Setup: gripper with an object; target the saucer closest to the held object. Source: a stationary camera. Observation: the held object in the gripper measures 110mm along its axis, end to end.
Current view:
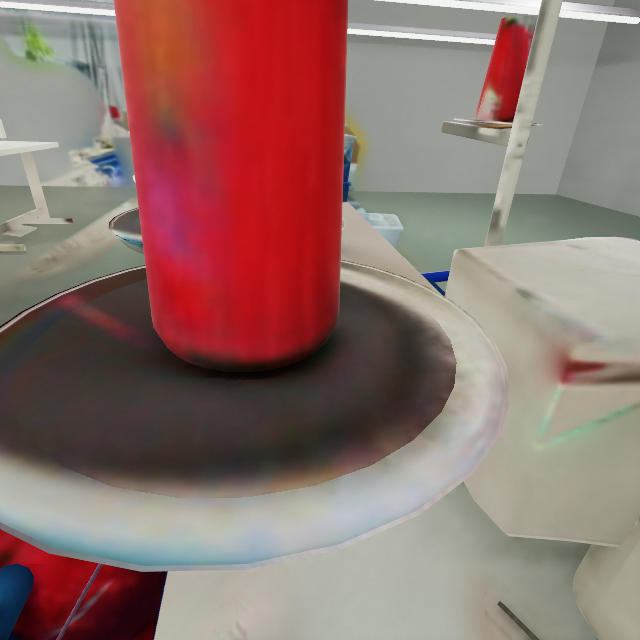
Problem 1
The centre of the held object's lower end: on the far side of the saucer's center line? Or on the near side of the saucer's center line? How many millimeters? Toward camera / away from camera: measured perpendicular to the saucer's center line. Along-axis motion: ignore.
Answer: near side, 3 mm
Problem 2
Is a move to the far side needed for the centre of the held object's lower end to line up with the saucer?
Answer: yes
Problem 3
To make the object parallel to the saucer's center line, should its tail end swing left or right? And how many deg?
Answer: 0°
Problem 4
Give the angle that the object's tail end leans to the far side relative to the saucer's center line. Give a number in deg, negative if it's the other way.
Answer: -4
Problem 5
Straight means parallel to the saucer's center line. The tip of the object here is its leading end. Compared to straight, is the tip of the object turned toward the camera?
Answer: No
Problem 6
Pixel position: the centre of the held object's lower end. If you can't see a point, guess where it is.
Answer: [249, 319]
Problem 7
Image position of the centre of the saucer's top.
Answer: [252, 328]
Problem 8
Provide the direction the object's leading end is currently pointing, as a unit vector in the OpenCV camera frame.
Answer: [-0.06, 0.85, 0.52]
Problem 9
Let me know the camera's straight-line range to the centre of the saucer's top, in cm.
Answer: 11.0 cm
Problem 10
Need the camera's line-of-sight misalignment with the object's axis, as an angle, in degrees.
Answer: 59°
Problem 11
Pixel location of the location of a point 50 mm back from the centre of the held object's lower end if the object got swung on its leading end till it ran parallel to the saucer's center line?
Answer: [238, 106]
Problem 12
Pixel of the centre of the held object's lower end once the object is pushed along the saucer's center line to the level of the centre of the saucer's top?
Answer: [250, 333]
